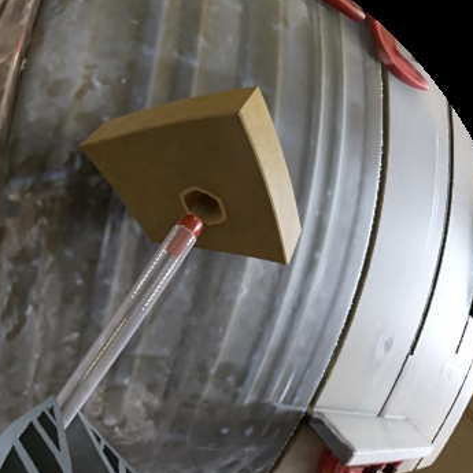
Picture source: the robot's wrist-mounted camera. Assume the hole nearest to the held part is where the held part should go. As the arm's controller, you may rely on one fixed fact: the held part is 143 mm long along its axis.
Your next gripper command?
Swing the held part's back end 12.3 degrees towards the camera, pivoting on its leading end. Move the held part 2.3 mm away from the camera. Then push it straight in.
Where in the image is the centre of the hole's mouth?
(202, 206)
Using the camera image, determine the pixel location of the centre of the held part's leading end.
(194, 218)
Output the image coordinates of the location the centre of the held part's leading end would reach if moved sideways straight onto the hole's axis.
(192, 222)
